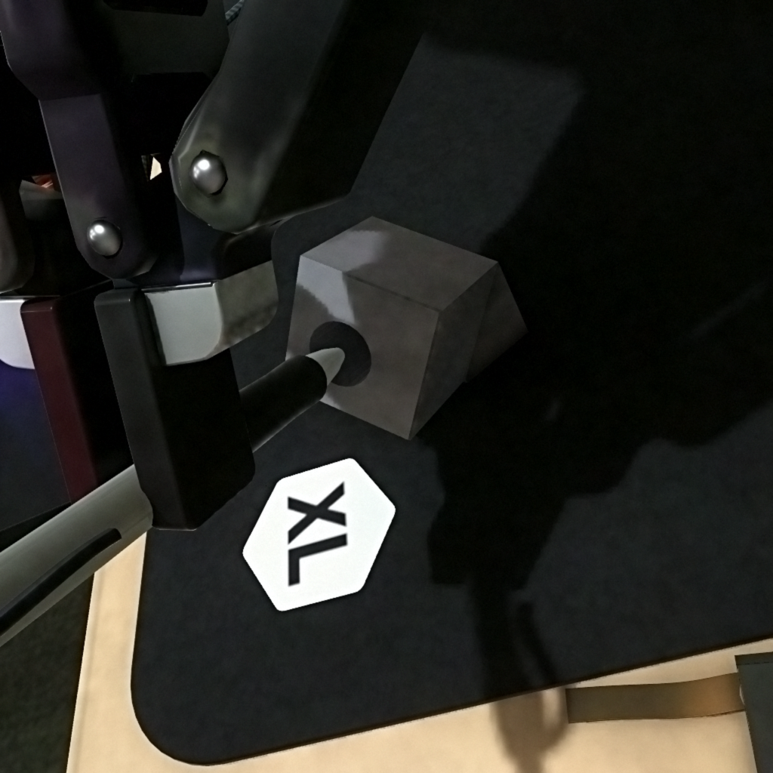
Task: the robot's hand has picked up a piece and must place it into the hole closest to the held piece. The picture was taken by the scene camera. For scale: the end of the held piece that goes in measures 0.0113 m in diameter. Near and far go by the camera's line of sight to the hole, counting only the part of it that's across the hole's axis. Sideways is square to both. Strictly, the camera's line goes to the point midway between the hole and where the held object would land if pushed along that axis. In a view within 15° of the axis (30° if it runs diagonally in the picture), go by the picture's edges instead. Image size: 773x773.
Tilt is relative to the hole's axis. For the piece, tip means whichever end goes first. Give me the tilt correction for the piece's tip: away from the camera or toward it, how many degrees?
Toward the camera, 7°

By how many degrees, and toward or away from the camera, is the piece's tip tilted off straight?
7 degrees, away from the camera.

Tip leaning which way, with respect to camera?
Away from the camera.
